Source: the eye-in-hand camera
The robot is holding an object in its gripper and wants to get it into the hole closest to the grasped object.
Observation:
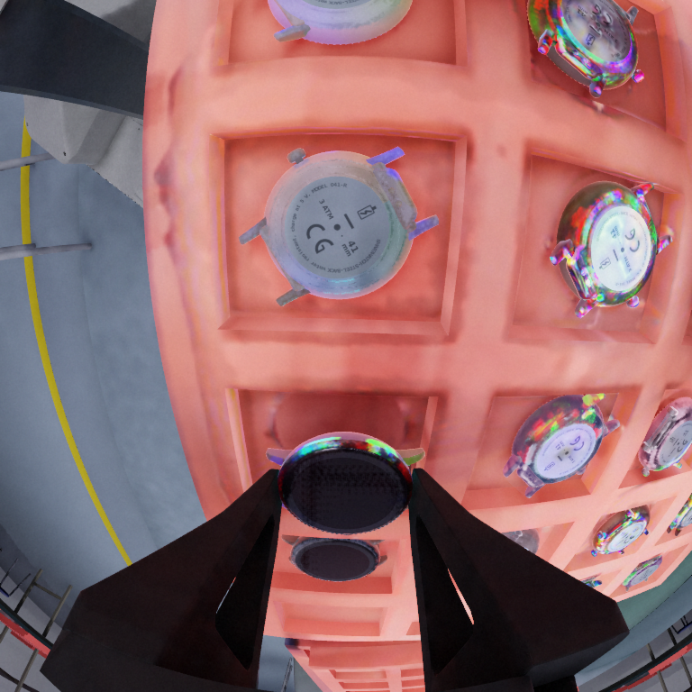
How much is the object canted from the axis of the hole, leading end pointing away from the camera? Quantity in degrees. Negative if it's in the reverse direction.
2
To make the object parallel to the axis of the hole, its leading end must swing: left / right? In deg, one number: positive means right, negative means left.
0
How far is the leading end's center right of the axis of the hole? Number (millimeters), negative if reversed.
6.1
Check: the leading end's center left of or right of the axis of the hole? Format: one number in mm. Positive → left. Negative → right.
-6.1
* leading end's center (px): (345, 473)
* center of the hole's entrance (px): (328, 460)
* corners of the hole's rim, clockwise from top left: (223, 386), (438, 395), (414, 513), (246, 504)
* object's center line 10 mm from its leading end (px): (344, 494)
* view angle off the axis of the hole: 42 deg
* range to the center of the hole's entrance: 12.6 cm
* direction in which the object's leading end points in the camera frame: [0.03, -0.37, 0.93]
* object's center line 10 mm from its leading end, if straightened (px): (344, 495)
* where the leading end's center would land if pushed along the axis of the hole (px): (346, 461)
